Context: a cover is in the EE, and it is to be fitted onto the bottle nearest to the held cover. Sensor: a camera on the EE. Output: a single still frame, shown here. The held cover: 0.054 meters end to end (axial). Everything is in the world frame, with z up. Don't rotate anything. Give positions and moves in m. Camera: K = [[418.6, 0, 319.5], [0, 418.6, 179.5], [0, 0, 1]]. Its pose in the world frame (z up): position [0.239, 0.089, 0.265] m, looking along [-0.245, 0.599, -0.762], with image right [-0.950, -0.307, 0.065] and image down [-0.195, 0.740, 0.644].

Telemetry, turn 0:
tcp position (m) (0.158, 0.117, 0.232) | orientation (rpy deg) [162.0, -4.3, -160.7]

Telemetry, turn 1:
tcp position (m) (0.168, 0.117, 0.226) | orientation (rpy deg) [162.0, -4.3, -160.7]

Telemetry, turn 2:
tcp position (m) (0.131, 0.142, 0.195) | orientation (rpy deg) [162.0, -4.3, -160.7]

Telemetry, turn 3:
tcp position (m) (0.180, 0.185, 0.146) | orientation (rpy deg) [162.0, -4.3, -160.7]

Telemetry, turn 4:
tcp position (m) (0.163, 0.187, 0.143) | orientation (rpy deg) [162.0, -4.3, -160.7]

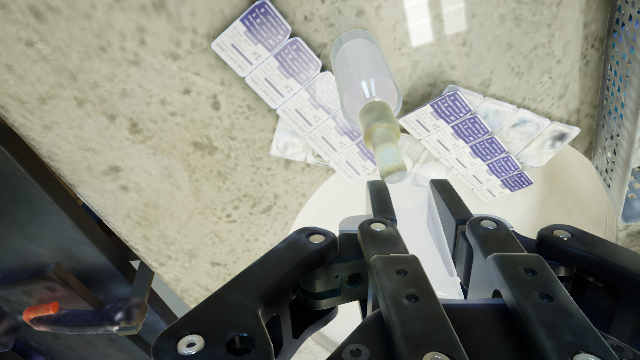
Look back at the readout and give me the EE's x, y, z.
(0.163, 0.187, 0.143)

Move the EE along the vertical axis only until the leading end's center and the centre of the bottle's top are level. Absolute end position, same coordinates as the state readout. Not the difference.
(0.163, 0.187, 0.130)

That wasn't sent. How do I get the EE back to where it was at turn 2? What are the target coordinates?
(0.131, 0.142, 0.195)
